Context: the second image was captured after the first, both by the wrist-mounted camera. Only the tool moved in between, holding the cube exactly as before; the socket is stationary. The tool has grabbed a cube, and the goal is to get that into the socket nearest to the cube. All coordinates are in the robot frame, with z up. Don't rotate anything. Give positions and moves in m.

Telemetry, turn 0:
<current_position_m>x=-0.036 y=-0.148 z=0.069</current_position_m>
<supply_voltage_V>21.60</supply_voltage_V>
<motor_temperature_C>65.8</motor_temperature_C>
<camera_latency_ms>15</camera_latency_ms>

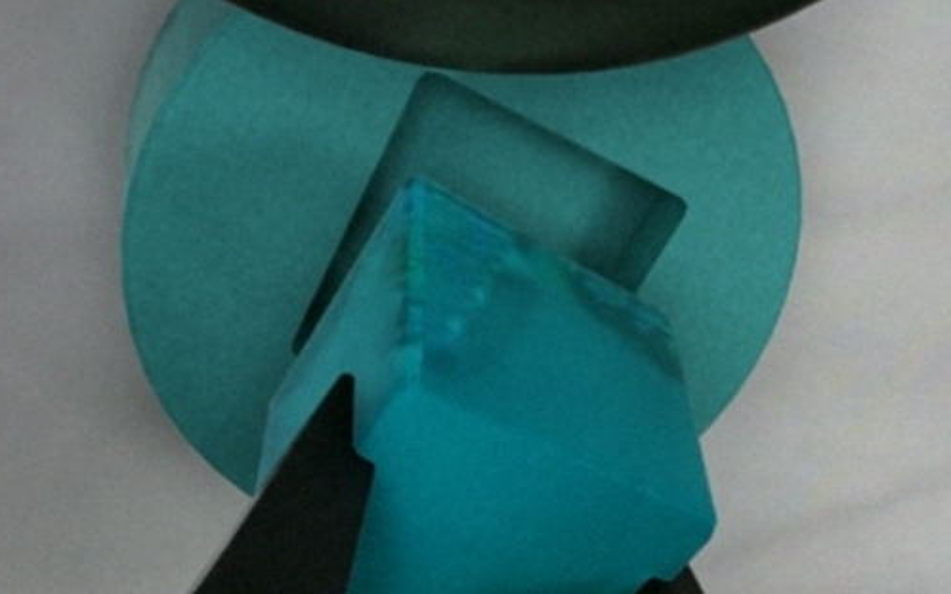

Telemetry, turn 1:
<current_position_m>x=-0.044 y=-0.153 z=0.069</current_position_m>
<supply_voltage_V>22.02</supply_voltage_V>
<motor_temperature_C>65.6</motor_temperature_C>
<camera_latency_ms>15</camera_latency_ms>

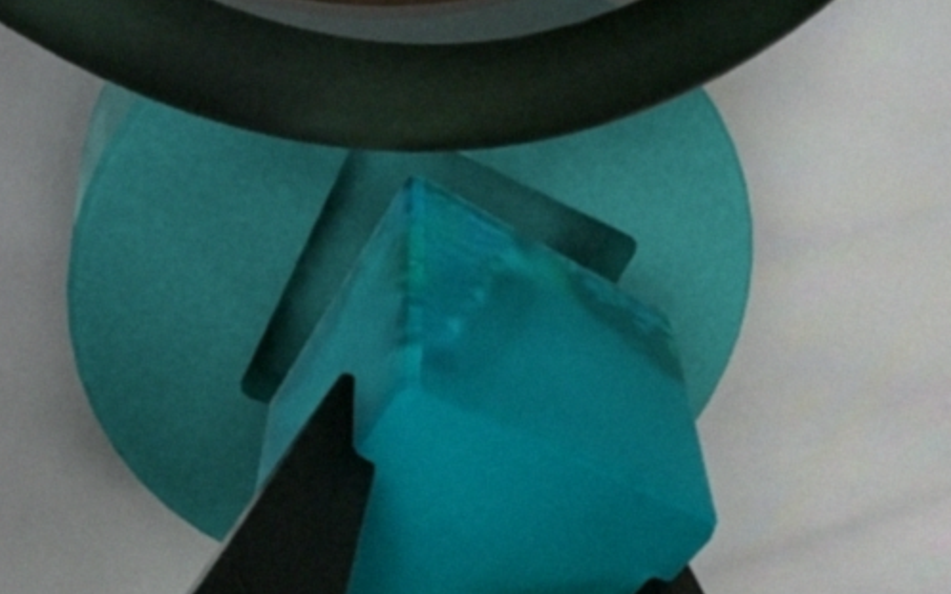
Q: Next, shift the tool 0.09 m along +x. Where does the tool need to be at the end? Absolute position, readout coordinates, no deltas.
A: x=0.046 y=-0.153 z=0.069
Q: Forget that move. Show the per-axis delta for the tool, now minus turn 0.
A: x=-0.008 y=-0.005 z=0.000
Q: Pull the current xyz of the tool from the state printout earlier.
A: x=-0.044 y=-0.153 z=0.069
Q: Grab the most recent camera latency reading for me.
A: 15 ms
